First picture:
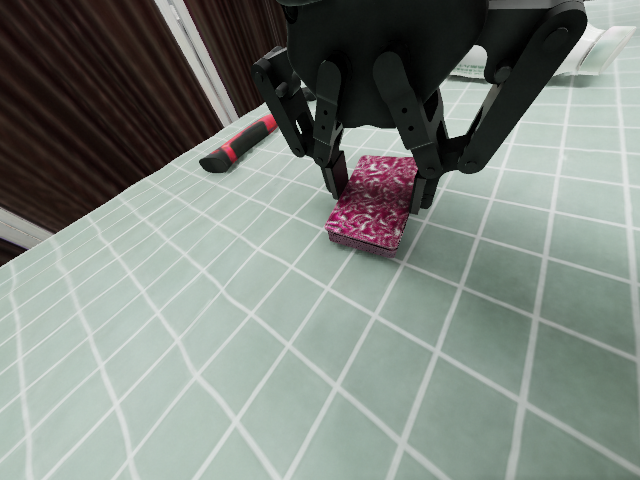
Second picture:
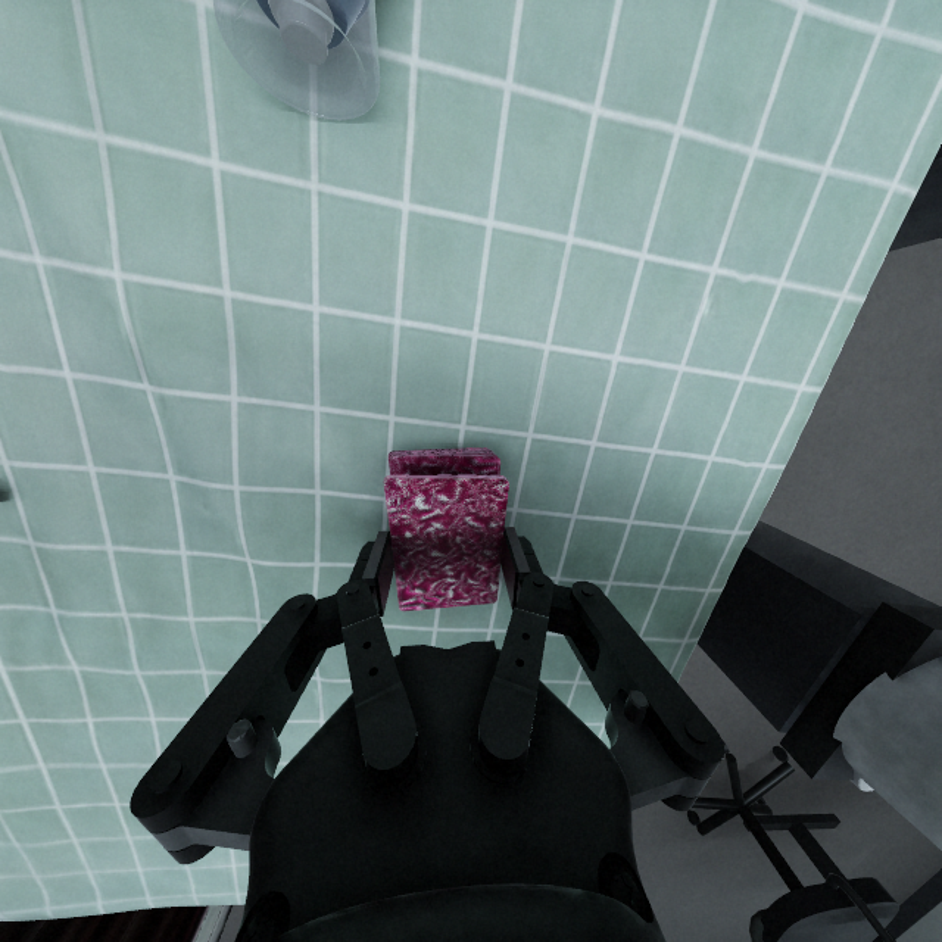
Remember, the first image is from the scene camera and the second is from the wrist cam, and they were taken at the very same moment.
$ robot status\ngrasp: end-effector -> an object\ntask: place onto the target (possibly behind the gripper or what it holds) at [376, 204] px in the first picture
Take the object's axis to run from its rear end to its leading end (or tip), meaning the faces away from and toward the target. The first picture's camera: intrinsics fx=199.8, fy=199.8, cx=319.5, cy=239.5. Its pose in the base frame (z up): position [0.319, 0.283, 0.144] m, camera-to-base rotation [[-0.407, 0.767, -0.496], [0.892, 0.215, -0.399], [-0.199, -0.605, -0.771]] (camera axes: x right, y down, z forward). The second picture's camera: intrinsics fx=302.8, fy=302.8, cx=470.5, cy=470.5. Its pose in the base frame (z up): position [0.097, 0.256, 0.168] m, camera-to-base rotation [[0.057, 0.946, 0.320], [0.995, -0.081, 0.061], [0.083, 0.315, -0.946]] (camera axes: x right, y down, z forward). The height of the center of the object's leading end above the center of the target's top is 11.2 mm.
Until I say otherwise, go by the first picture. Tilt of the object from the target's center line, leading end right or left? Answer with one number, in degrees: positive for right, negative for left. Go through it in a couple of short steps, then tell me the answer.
Leading end at (375, 196)
10 mm back along its center line: (375, 188)
If it were straight, that would be at (376, 187)
The difference has a component of 0.7 px left
At about 1.28 px/mm, that's 0.7 / 1.28 = 0.5 mm
Its rear end leans asin(0.5 / 10) = 3° that way, so its leading end points right
=> 3
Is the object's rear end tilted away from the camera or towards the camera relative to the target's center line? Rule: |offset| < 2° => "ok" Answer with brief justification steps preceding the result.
Leading end at (375, 196)
10 mm back along its center line: (375, 188)
If it were straight, that would be at (376, 187)
The difference has a component of 1.2 px towards the camera
At about 0.8 px/mm, that's 1.2 / 0.8 = 1.5 mm
Its rear end leans asin(1.5 / 10) = 9° that way, so its leading end points away from the camera
=> Towards
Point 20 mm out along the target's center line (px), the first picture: (376, 186)
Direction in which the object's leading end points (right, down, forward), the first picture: [0.28, 0.47, 0.84]
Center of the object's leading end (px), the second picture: (447, 545)
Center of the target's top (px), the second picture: (446, 530)
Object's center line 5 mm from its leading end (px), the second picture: (447, 552)
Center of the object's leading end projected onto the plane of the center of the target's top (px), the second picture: (447, 534)
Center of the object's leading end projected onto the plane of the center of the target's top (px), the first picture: (375, 206)
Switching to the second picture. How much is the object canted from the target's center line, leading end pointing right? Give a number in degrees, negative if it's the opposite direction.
0
